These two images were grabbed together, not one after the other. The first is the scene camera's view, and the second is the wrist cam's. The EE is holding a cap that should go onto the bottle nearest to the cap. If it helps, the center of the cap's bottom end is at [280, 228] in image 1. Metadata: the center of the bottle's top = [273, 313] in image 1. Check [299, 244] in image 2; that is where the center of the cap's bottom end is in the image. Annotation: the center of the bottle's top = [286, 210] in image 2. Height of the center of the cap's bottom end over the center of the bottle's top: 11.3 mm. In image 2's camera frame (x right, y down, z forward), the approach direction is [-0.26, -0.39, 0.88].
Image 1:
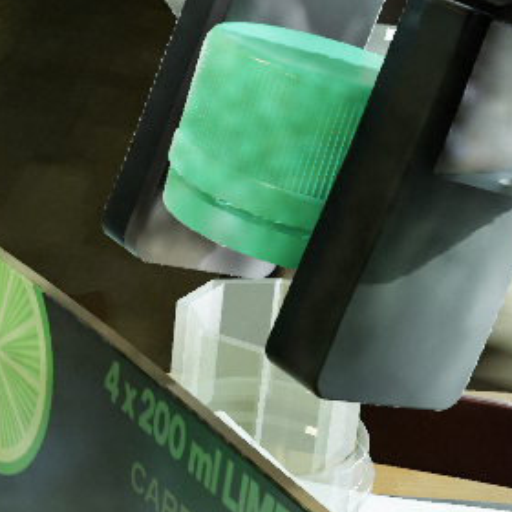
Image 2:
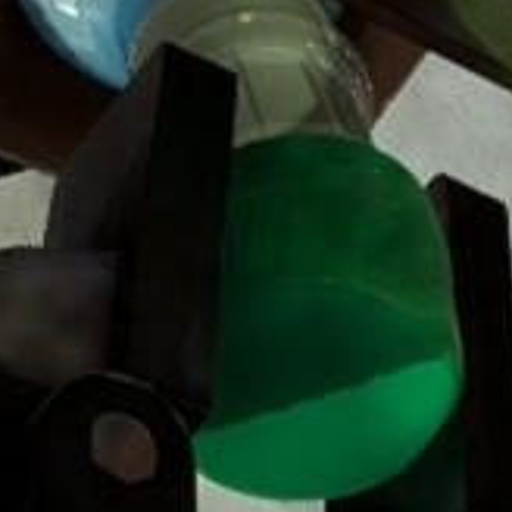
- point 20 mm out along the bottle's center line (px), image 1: [292, 136]
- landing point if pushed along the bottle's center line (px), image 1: [269, 329]
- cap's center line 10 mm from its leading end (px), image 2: [304, 324]
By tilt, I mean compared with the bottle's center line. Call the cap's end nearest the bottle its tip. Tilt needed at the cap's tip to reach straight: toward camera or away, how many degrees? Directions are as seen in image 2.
Away, 4°
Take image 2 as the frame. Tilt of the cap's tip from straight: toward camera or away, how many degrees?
Toward, 4°
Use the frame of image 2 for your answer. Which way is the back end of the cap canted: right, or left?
It's canted left.
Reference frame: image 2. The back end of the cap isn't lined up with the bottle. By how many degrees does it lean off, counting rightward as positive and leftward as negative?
-10°
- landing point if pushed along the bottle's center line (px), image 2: [276, 177]
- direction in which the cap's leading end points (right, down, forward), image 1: [-0.26, 0.93, 0.27]
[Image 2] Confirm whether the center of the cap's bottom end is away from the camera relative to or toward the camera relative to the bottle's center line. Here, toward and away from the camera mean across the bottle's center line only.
toward
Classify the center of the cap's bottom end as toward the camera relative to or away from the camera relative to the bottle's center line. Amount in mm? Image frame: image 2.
toward, 4.1 mm
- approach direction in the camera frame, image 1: [-0.07, 0.94, 0.33]
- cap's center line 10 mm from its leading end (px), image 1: [308, 137]
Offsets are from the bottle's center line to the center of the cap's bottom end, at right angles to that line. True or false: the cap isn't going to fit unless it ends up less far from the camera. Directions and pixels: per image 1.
False
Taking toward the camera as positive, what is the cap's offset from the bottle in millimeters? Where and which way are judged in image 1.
4.1 mm
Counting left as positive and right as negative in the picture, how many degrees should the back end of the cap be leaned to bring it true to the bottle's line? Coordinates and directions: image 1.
10°
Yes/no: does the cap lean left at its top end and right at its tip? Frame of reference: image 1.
no
